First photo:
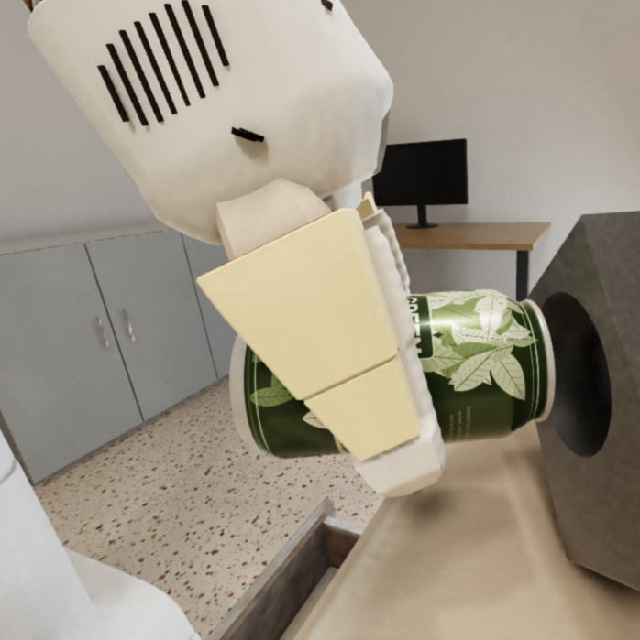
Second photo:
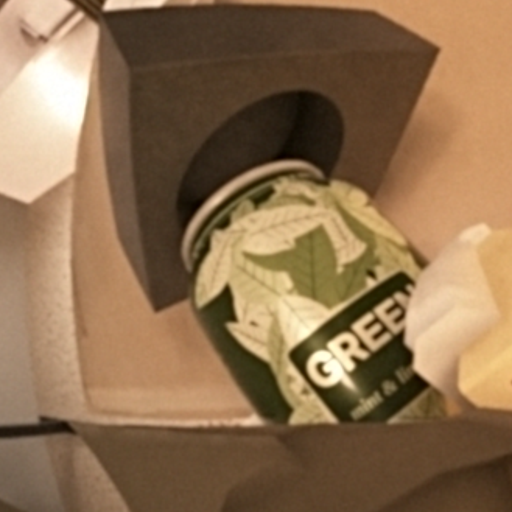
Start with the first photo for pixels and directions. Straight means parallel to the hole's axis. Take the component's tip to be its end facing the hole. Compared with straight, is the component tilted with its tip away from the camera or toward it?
It's tilted with its tip toward the camera.

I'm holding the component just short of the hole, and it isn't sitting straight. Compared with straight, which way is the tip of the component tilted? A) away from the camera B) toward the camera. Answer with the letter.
B

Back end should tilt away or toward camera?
toward

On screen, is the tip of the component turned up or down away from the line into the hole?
down

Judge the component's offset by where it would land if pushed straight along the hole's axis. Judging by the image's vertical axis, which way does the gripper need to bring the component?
Down

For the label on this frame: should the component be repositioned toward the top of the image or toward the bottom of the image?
Bottom

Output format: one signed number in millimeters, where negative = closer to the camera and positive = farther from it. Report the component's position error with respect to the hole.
10.8

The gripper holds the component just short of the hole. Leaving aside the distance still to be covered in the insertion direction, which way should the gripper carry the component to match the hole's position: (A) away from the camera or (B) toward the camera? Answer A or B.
B
